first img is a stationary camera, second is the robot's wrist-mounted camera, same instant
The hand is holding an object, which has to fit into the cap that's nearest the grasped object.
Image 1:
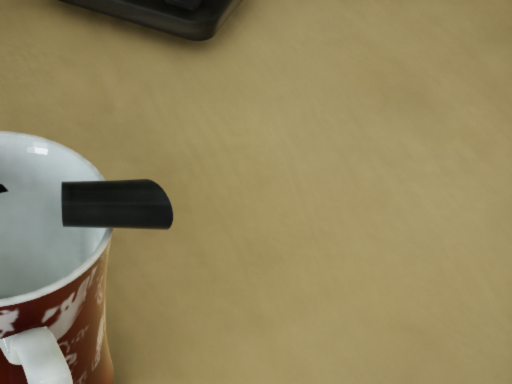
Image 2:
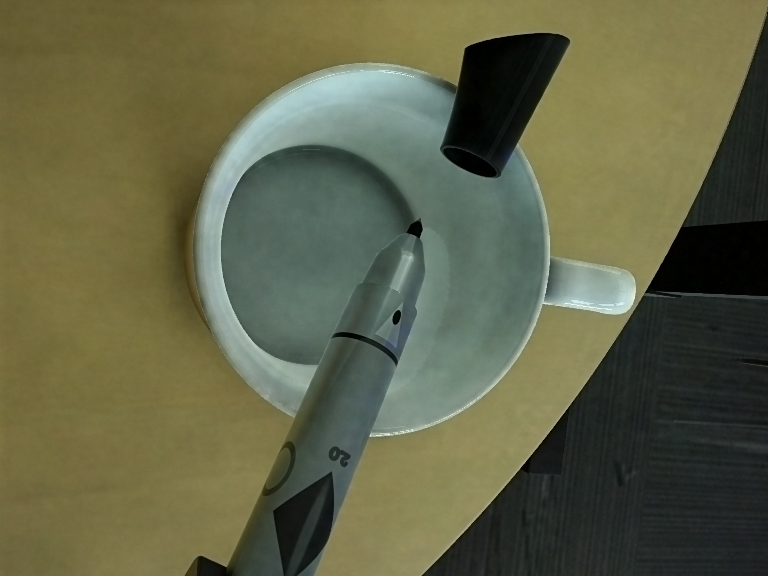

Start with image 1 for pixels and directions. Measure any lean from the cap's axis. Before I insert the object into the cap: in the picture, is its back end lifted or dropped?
Lifted

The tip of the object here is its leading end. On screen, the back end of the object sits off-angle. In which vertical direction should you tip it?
Down

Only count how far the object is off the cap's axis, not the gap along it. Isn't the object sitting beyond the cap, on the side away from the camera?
Yes

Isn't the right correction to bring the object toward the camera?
Yes

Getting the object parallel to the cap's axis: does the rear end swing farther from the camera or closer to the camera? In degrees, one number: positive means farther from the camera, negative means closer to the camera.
+12.3

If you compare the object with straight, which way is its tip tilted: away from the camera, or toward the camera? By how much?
Away from the camera, 12.3 degrees

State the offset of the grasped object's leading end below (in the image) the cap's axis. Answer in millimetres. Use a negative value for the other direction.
-4.9

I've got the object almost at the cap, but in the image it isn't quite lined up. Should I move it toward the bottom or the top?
bottom

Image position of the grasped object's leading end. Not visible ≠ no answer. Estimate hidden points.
(9, 191)

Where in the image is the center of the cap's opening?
(62, 204)

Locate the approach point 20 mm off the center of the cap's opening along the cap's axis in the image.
(4, 205)

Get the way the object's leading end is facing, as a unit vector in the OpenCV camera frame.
[0.91, 0.30, 0.30]

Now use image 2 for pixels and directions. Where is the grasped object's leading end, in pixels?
(420, 217)

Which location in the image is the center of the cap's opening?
(470, 162)

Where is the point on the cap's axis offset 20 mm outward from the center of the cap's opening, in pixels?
(433, 235)

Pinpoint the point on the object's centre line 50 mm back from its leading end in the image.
(339, 408)

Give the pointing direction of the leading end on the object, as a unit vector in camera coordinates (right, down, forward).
[0.35, -0.82, 0.46]

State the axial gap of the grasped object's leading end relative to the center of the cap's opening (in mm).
18.4 mm

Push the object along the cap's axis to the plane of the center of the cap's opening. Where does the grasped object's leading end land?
(454, 149)

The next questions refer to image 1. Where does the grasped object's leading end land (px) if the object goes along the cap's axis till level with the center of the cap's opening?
(62, 190)

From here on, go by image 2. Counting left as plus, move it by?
-4.6 mm

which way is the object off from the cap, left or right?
left

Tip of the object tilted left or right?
Left
